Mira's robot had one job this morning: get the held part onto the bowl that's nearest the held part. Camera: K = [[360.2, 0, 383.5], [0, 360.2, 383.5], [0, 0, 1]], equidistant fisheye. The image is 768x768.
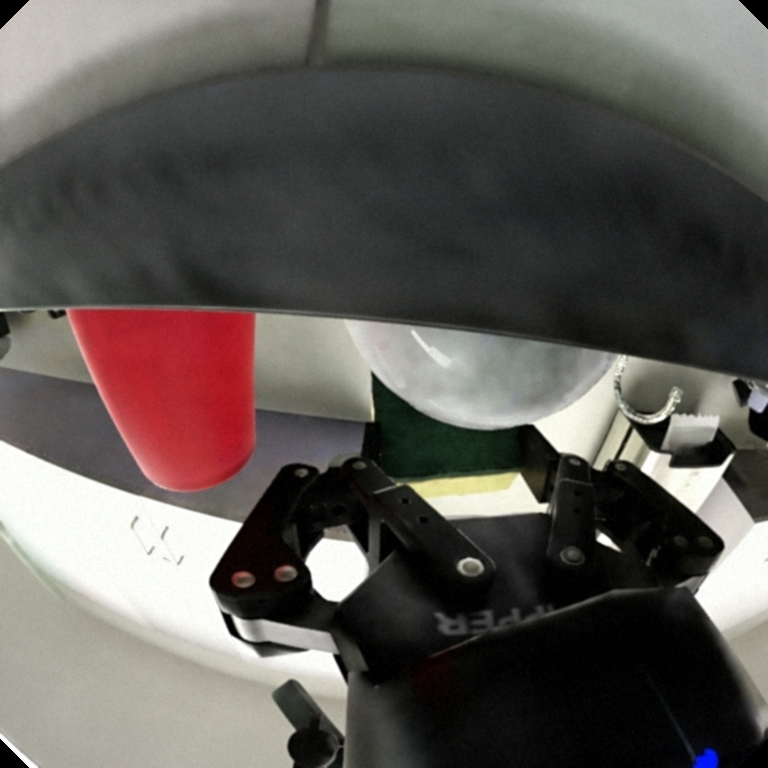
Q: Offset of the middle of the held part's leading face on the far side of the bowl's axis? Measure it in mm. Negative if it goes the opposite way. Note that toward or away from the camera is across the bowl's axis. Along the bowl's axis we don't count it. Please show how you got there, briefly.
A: Leading end at [445, 404], bowl at [466, 386]
Gap along the axis ≈ 18.7 mm
Pushed straight on, it lands at [452, 370]
Its miss has a component of 12.7 px away from the camera
Scale that way ≈ 0.99 px/mm
Offset = 12.7 / 0.99 = 12.8 mm
So: +12.8

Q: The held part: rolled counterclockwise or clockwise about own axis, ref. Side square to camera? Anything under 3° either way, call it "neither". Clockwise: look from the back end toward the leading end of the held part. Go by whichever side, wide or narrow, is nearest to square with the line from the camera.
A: Clockwise

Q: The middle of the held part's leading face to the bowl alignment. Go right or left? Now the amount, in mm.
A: 8.0 mm right

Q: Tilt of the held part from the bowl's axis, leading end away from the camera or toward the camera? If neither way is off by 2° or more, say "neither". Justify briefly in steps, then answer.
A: Leading end at [445, 404]
20 mm back along its center line: [439, 428]
If it were straight, that would be at [439, 436]
The difference has a component of 6.1 px away from the camera
At about 1.1 px/mm, that's 6.1 / 1.1 = 5.5 mm
Its back end leans asin(5.5 / 20) = 16° that way, so its leading end points toward the camera
So: Toward

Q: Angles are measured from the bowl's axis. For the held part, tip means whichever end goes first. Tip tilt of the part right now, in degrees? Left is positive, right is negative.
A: -3°

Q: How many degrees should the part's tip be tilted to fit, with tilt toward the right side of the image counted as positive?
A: -3°
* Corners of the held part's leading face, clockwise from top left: [369, 352], [491, 352], [535, 465], [377, 477]
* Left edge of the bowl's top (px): [396, 372]
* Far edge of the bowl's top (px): [471, 357]
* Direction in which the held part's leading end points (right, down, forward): [0.04, -0.70, -0.71]
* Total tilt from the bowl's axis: 16°
